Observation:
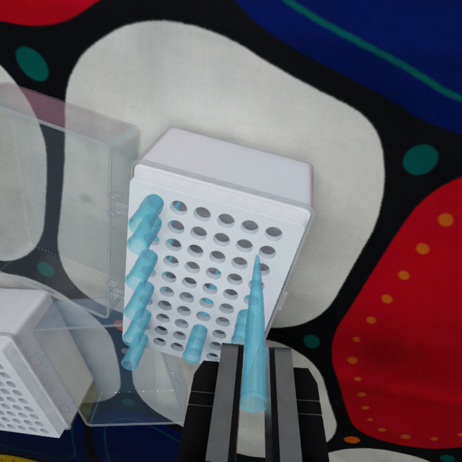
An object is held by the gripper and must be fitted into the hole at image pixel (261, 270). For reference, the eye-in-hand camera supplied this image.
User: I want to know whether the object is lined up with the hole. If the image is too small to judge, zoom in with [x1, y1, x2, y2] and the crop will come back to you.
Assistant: [200, 220, 300, 320]
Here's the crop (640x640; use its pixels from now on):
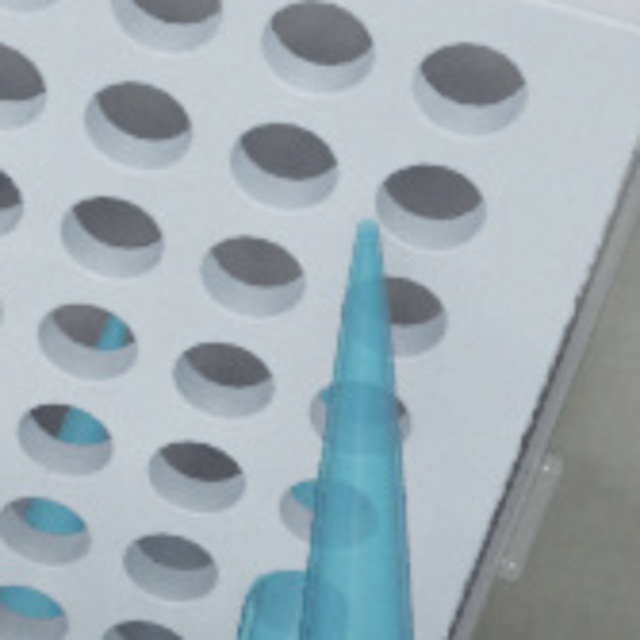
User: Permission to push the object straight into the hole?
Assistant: Not yet. Swing the object's back end 6 degrees to the left, pivoting on its leading end. Shift the object 3.0 mm to the right and 9.2 mm away from the viewer. Then guide it straight in.
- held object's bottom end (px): [368, 227]
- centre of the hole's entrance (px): [393, 319]
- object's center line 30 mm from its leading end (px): [359, 539]
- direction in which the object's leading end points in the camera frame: [0.07, -0.57, 0.82]
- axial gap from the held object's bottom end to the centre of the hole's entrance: 1.6 mm
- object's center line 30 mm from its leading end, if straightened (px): [303, 537]
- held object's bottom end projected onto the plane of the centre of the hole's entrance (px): [371, 213]
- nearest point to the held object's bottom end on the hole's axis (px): [390, 333]
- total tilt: 6 degrees
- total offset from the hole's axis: 9.6 mm
